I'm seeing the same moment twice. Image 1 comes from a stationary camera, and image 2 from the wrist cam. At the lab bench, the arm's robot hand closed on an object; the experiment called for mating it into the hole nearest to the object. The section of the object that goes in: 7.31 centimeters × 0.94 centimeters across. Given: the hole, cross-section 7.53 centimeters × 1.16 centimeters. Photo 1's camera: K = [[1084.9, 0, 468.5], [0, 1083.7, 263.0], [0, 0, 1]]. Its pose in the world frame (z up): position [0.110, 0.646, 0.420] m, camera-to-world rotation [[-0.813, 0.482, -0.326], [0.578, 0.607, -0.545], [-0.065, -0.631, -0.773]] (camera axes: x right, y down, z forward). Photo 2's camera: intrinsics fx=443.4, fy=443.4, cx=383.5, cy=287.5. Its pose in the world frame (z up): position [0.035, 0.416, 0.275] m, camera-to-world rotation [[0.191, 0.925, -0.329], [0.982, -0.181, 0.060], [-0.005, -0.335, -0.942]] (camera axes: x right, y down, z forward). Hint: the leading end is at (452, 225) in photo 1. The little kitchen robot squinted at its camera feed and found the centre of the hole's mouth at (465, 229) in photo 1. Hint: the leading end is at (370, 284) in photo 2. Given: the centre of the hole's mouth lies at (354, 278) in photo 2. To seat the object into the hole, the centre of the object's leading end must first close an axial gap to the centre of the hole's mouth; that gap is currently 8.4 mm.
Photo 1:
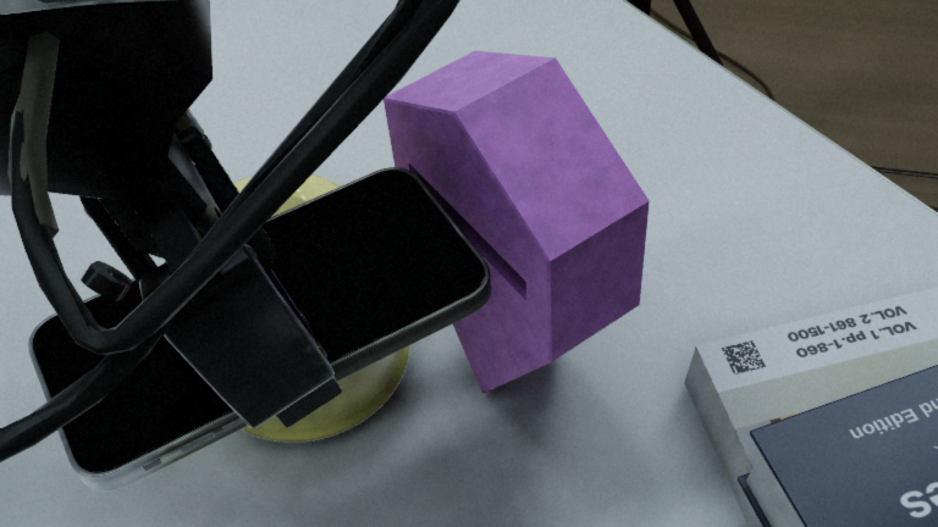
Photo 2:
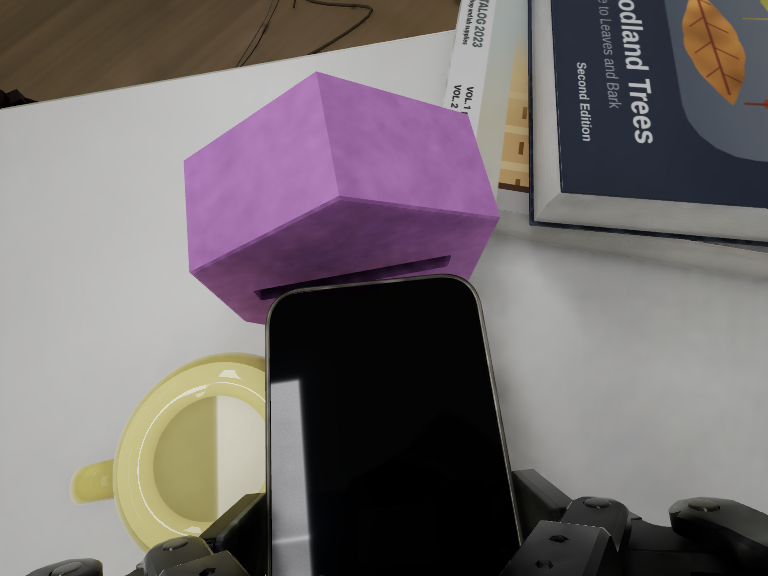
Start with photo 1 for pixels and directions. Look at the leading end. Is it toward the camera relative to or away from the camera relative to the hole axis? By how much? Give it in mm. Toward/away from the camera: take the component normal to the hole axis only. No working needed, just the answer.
toward, 13.5 mm

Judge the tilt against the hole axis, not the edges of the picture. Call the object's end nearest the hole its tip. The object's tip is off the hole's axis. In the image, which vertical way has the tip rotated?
Down

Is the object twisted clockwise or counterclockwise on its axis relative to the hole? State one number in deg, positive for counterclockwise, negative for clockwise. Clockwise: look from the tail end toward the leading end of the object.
+2

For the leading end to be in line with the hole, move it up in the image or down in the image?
down

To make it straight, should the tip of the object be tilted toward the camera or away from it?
The tip should be tilted 3° away from the camera.
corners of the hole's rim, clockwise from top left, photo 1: (408, 162), (526, 281), (526, 301), (411, 182)
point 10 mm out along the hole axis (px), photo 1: (443, 241)
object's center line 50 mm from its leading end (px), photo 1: (326, 284)
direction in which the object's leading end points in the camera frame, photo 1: [0.87, -0.42, 0.28]
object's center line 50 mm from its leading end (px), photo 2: (384, 432)
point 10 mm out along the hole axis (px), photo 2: (359, 302)
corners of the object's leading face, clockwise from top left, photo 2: (282, 288), (457, 270), (454, 280), (289, 297)
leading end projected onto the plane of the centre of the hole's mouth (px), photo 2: (366, 262)
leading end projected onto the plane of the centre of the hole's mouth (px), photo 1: (471, 214)
